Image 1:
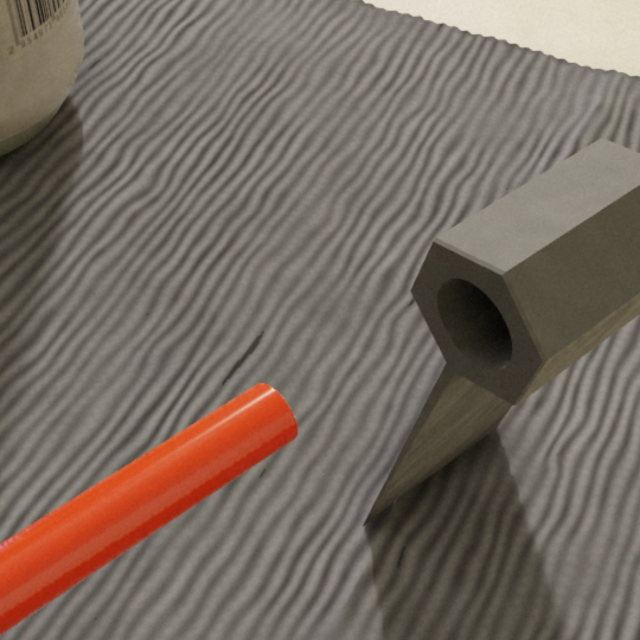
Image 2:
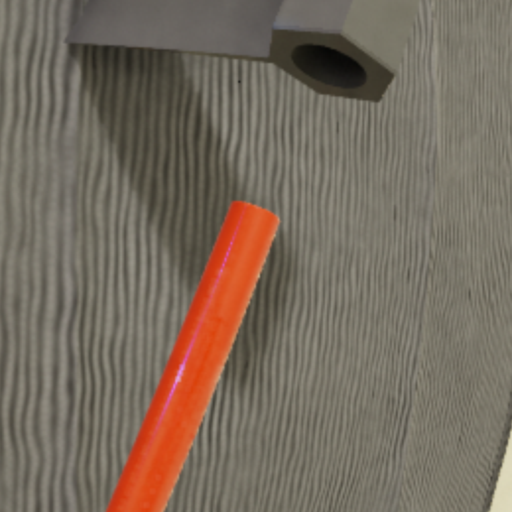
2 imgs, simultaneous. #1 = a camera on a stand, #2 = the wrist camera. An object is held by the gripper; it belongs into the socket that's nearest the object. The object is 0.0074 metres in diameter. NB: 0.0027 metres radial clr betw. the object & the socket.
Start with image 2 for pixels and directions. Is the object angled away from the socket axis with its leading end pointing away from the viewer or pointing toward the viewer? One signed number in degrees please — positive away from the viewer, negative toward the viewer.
0

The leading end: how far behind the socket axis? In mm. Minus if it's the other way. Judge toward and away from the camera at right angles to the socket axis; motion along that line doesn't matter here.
-3.8

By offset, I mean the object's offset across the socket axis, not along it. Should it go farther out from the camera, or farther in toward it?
Farther out from the camera, 3.8 mm.
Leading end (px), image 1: (276, 411)
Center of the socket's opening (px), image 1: (474, 324)
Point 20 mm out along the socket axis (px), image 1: (349, 408)
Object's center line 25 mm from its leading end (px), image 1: (78, 538)
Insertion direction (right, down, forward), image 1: [0.65, -0.48, 0.60]
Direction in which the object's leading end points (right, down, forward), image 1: [0.64, -0.47, 0.61]
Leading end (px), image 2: (255, 211)
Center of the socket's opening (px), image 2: (328, 67)
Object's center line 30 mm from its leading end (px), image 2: (176, 411)
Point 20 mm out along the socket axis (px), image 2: (285, 180)
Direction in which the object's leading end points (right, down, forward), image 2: [0.37, -0.90, 0.25]
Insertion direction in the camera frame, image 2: [0.38, -0.89, 0.24]
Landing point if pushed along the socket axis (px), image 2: (318, 51)
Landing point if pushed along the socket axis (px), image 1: (450, 299)
